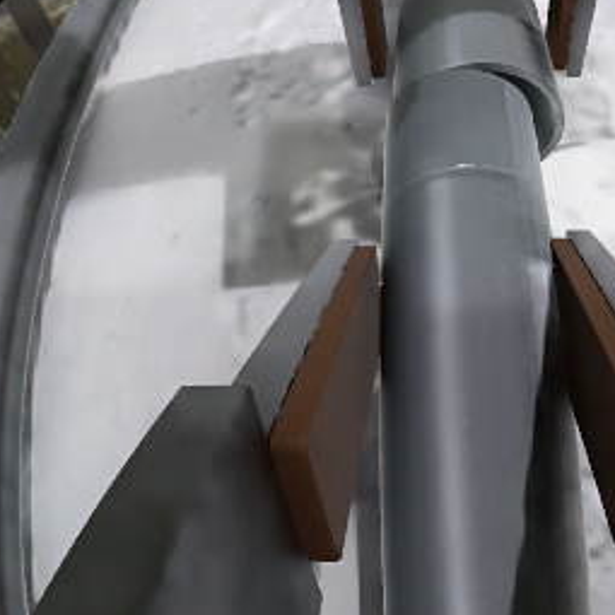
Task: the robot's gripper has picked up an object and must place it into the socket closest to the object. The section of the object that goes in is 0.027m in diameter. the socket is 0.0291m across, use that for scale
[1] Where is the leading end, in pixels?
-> (459, 123)
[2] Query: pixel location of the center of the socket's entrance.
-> (478, 128)
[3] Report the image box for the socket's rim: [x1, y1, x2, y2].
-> [402, 69, 555, 176]
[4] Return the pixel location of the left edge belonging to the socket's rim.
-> (401, 136)
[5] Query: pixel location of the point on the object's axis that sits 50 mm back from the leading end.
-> (468, 387)
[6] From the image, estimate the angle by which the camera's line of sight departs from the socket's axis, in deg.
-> 45°
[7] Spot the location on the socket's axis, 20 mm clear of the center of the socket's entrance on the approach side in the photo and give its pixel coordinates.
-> (487, 211)
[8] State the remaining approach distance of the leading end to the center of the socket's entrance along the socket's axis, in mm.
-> 1 mm
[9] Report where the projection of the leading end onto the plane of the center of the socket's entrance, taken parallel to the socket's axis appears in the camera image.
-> (458, 118)
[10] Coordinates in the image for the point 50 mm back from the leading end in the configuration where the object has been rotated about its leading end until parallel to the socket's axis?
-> (479, 383)
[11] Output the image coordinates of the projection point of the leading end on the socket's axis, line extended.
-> (479, 133)
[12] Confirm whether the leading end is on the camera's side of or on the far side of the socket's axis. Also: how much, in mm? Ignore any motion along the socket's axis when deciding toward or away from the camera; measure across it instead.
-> Camera's side, 3 mm
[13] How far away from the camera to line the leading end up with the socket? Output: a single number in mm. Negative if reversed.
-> 3
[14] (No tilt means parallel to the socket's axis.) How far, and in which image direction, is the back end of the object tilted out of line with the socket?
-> 2° to the left
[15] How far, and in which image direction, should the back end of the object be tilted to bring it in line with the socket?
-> 2° to the right
